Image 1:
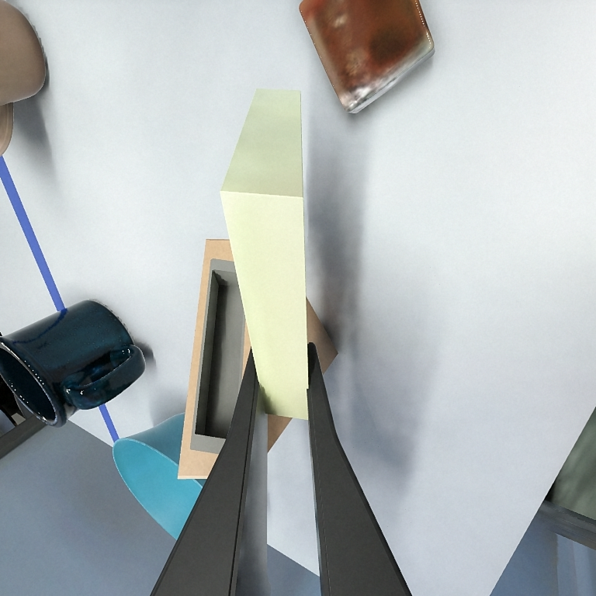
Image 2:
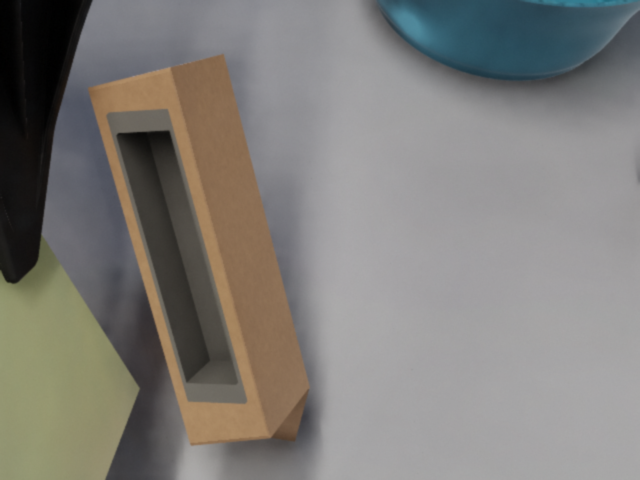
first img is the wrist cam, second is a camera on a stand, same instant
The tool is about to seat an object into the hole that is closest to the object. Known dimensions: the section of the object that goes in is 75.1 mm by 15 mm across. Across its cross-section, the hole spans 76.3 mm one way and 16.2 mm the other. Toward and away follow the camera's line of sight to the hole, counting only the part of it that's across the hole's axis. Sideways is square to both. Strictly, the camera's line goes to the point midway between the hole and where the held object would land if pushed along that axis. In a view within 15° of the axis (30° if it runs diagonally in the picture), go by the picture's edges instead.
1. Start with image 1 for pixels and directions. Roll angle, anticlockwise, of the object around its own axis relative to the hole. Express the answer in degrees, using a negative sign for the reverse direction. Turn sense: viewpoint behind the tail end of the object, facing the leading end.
0

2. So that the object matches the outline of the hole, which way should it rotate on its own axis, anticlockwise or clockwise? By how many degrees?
0°

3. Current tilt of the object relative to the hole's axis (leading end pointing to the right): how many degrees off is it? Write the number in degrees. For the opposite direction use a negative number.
-7

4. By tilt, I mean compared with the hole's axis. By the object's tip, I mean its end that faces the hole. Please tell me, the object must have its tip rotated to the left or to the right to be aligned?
To the right.
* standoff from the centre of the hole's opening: 17 mm
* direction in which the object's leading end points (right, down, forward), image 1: [0.00, 0.74, 0.68]
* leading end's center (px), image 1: [288, 332]
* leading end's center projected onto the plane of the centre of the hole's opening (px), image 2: [90, 279]
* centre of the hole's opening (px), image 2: [178, 261]
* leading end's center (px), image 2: [58, 298]
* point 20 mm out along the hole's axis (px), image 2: [145, 283]
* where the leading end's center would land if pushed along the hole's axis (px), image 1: [288, 344]

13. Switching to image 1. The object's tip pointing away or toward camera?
toward

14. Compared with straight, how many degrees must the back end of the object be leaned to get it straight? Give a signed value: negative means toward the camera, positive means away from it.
-23°
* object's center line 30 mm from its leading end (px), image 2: [15, 380]
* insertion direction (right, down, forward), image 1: [-0.02, 0.39, 0.92]
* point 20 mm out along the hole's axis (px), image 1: [213, 332]
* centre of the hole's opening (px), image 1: [222, 346]
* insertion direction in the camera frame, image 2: [0.30, -0.27, 0.92]
